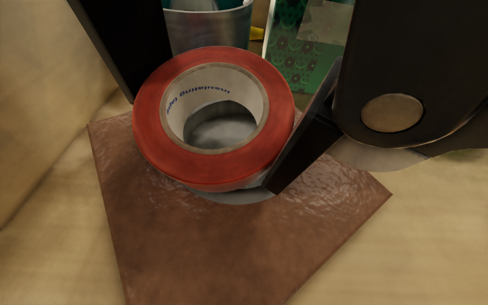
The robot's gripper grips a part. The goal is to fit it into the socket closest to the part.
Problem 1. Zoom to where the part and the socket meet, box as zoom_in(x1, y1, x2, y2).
zoom_in(100, 15, 390, 305)
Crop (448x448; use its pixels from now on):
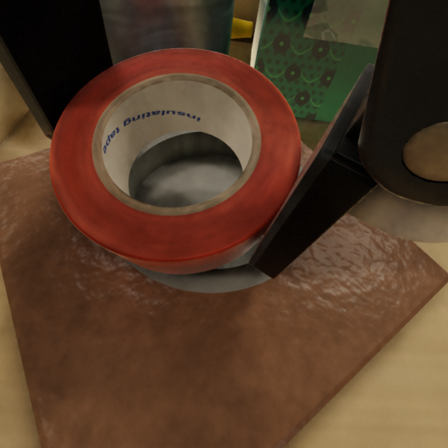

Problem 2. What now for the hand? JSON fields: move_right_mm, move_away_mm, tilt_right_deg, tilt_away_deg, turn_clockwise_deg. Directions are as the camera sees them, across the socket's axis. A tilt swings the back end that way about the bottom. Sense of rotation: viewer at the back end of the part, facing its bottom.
{"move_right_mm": 7.9, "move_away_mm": 3.5, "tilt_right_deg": 4, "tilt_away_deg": 14, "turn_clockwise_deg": 0}

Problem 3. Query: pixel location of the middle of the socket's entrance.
[212, 188]

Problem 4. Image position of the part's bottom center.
[186, 178]

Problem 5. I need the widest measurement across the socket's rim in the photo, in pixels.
175

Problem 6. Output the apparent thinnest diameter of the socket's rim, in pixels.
137

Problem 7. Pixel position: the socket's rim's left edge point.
[124, 184]

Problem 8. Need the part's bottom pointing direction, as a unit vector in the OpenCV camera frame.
[-0.02, 0.34, 0.94]

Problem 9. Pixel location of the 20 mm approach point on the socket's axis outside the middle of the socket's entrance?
[217, 138]

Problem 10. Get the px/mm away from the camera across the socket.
2.4

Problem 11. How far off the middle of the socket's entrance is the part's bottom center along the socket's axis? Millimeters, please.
8.0 mm

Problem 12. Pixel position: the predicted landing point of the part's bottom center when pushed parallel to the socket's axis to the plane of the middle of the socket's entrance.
[187, 195]
